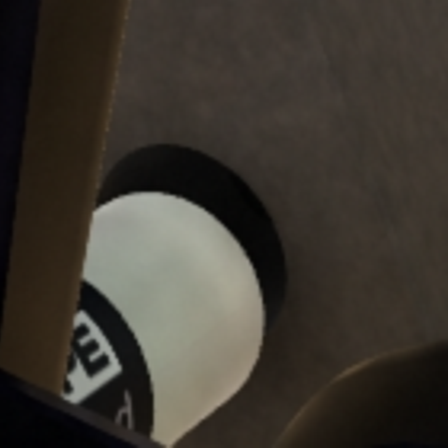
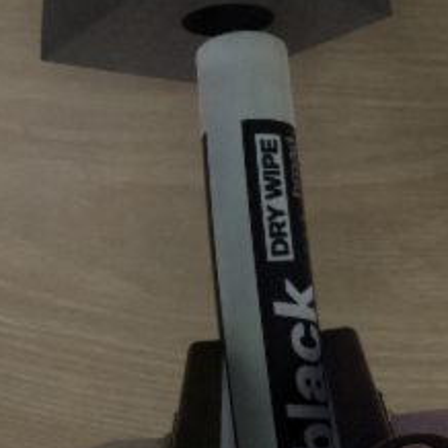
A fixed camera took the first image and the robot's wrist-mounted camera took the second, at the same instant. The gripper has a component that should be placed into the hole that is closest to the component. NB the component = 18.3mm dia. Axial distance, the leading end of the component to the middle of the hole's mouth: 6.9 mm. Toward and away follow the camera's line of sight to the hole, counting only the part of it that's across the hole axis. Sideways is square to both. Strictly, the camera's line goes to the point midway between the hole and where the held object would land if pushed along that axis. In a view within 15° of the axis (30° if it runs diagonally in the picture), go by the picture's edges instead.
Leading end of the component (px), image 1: (164, 301)
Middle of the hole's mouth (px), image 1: (187, 250)
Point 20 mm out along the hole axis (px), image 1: (45, 367)
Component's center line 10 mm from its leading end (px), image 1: (101, 345)
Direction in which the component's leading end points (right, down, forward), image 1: [0.42, -0.07, 0.90]
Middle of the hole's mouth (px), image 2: (228, 21)
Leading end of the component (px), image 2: (241, 52)
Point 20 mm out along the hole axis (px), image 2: (235, 117)
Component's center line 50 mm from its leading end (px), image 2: (266, 307)
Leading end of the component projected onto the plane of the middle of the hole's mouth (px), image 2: (238, 20)
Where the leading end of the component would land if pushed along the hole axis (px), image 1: (208, 263)
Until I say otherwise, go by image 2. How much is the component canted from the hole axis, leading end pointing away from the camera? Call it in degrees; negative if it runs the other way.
10.2
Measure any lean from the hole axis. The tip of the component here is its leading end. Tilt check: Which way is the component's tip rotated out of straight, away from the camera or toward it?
The tip is rotated 10.2° away from the camera.
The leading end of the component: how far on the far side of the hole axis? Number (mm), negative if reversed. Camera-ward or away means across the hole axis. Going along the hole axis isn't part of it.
-0.2
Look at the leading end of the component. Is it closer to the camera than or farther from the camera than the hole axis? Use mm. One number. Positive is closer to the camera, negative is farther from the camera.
0.2
